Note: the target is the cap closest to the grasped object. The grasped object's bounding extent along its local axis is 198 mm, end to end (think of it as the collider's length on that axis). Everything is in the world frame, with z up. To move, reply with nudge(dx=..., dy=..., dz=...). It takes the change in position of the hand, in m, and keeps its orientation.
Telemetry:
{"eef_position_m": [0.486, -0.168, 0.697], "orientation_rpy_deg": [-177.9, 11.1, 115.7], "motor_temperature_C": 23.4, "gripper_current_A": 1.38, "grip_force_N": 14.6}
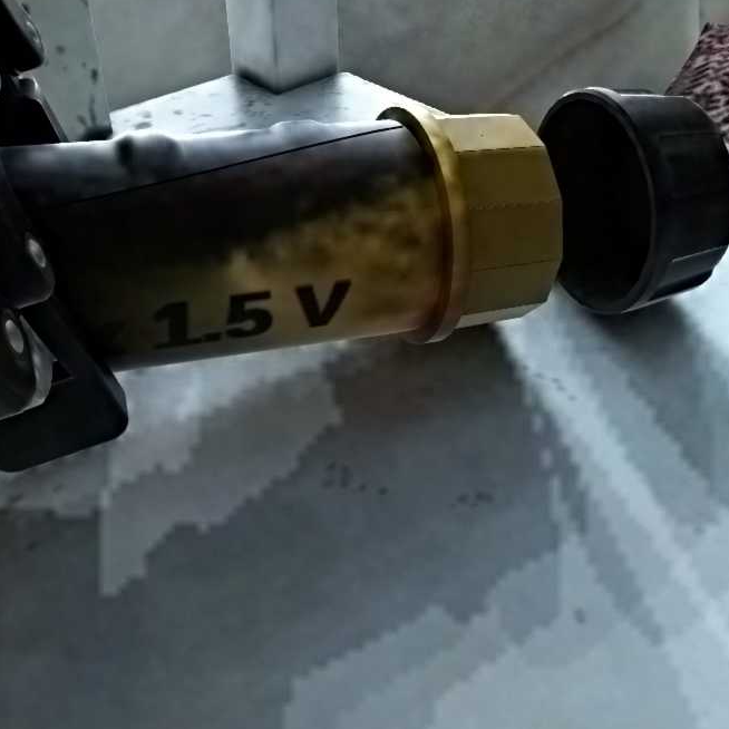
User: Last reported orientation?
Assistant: [-177.9, 11.1, 115.7]
